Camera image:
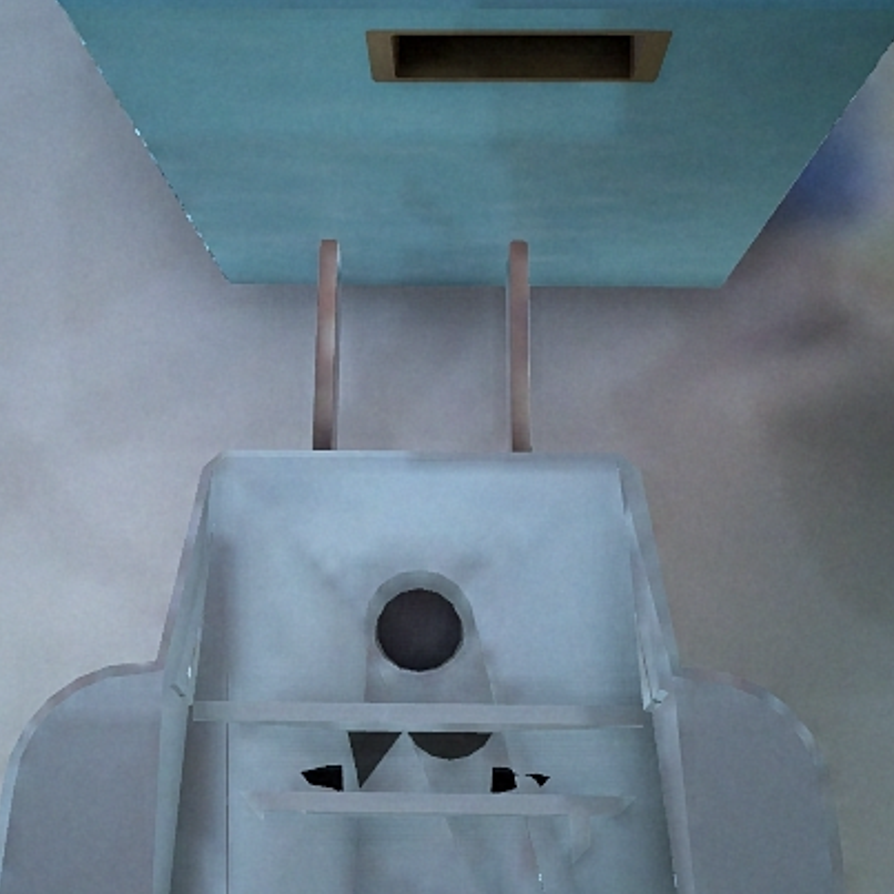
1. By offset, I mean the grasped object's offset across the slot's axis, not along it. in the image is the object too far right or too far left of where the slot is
too far left
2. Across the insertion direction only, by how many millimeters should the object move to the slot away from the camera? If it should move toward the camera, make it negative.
-5 mm
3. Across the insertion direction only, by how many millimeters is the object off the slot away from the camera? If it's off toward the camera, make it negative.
+5 mm
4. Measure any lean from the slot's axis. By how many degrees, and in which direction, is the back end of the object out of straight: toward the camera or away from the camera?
12°, toward the camera
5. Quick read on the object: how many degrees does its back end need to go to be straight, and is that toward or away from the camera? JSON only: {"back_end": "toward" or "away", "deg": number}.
{"back_end": "away", "deg": 12}
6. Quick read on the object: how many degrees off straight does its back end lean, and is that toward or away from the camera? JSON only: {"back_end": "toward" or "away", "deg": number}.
{"back_end": "toward", "deg": 12}
